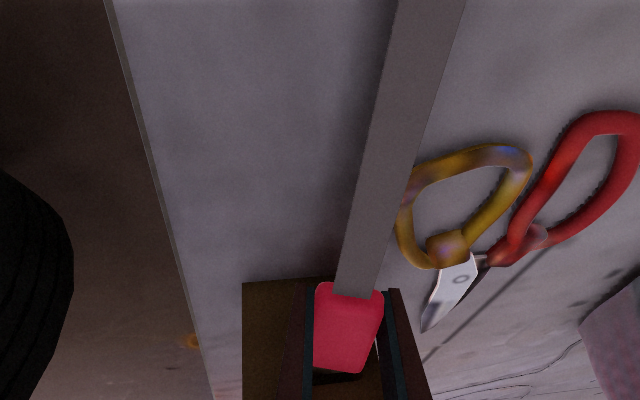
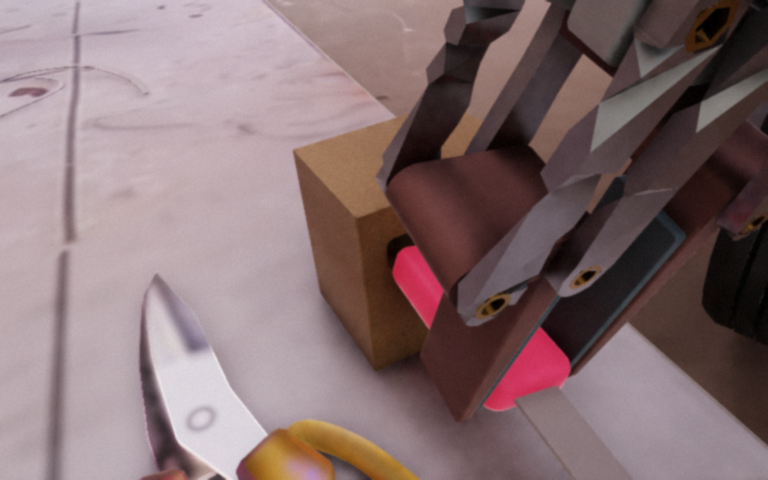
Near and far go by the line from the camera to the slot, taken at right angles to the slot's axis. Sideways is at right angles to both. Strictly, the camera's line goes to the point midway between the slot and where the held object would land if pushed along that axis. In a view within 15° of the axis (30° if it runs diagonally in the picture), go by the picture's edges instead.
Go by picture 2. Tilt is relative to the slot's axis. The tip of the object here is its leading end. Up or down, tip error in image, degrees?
Up 5.5°
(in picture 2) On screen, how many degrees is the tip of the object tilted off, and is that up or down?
5.5°, up
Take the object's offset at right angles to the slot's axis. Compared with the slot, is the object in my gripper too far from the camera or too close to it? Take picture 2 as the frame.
It's too far from the camera.
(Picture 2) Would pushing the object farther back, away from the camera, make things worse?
Yes
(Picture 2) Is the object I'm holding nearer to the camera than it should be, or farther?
It's farther than it should be.
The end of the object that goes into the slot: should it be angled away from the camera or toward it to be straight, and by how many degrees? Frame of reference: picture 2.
Away from the camera, 3.9°
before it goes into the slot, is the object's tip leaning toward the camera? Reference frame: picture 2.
yes
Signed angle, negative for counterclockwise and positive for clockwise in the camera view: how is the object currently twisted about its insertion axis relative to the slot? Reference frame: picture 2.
15.3°
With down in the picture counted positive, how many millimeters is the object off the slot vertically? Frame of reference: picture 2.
3 mm
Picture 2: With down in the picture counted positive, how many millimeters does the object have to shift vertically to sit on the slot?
-3 mm
